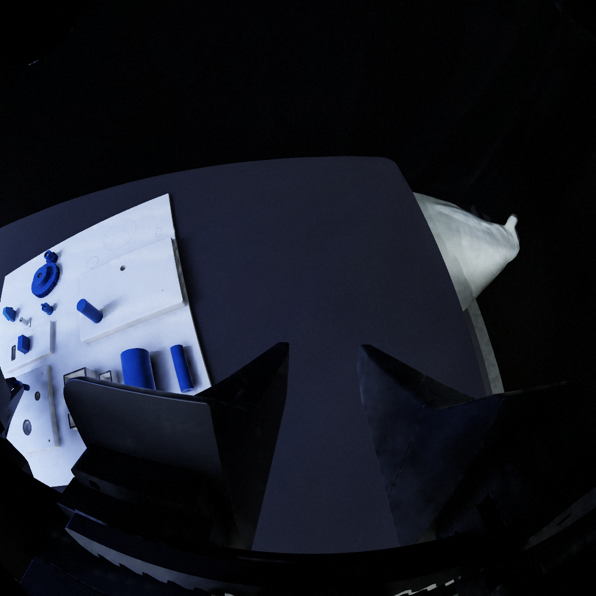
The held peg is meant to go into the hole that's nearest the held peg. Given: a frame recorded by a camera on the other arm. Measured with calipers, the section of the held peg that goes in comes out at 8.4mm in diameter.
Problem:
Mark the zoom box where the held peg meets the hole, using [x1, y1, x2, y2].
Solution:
[0, 340, 100, 440]
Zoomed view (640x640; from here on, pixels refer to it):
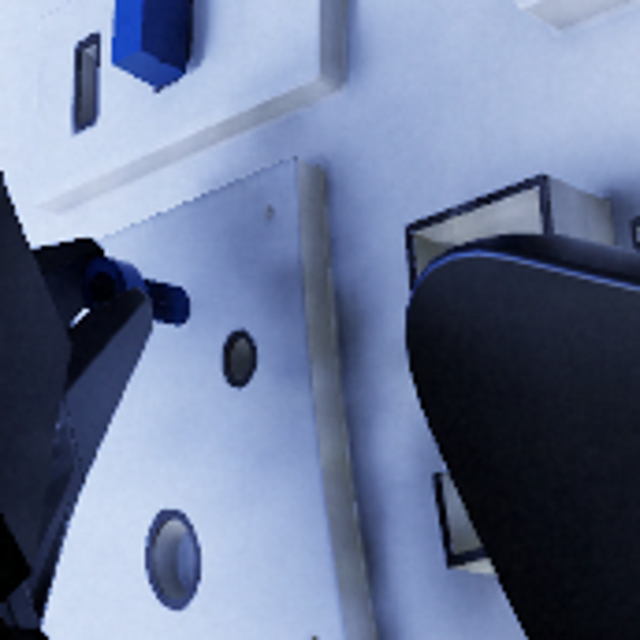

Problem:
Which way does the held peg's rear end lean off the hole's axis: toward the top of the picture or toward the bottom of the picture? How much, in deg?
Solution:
down, 4°
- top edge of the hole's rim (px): [242, 338]
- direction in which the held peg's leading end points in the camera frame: [-0.30, 0.37, 0.88]
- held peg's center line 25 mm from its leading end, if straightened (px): [90, 274]
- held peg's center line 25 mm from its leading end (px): [111, 292]

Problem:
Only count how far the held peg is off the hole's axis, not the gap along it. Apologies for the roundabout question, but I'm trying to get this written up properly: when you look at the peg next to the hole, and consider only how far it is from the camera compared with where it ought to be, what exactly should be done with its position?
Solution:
Move it closer to the camera
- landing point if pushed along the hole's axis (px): [227, 322]
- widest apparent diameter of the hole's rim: 42 px
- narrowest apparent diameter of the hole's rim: 24 px
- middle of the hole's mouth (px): [239, 358]
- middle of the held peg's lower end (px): [177, 305]
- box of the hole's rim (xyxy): [227, 338, 251, 379]

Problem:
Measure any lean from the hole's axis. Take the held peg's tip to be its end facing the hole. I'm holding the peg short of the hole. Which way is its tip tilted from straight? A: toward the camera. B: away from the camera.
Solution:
B

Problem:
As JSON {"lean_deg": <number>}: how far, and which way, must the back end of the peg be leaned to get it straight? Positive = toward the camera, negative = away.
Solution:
{"lean_deg": -17}
